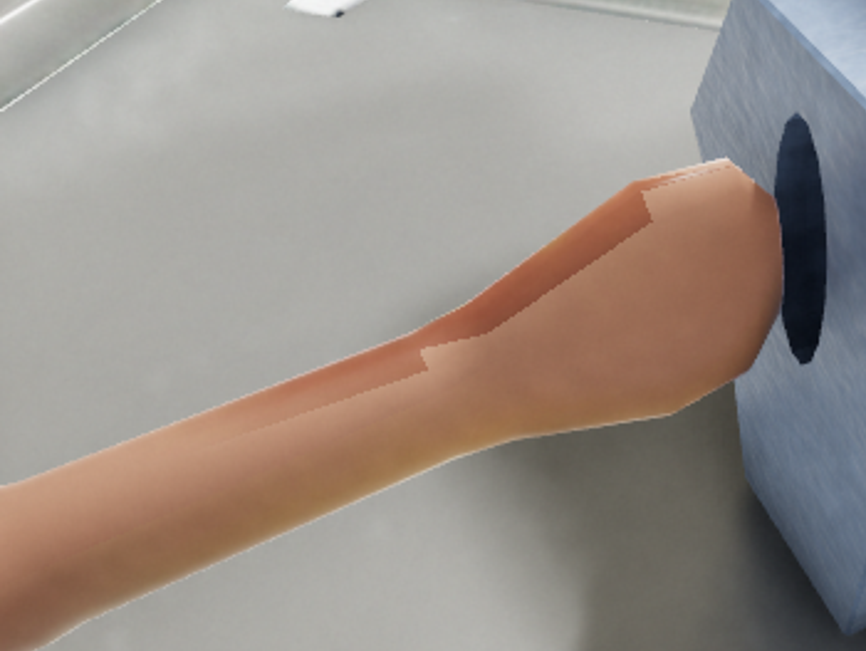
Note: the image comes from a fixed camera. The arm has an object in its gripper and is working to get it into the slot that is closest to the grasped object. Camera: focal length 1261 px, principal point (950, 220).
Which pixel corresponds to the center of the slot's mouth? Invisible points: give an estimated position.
(799, 247)

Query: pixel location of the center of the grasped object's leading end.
(776, 256)

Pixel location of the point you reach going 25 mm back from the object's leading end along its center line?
(559, 345)

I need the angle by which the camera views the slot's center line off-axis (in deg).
69

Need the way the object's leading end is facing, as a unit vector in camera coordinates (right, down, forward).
[0.80, -0.34, 0.49]

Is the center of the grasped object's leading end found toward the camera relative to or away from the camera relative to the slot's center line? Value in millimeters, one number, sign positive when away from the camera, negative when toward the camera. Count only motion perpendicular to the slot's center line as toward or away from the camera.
-0.4

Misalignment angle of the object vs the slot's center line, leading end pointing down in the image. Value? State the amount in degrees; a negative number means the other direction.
-4

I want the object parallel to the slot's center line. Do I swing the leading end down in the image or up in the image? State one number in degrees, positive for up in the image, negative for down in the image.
-4

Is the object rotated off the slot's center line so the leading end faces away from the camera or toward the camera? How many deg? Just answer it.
1 degree away

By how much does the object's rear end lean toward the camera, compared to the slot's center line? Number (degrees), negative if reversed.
+1

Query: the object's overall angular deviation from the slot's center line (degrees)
5
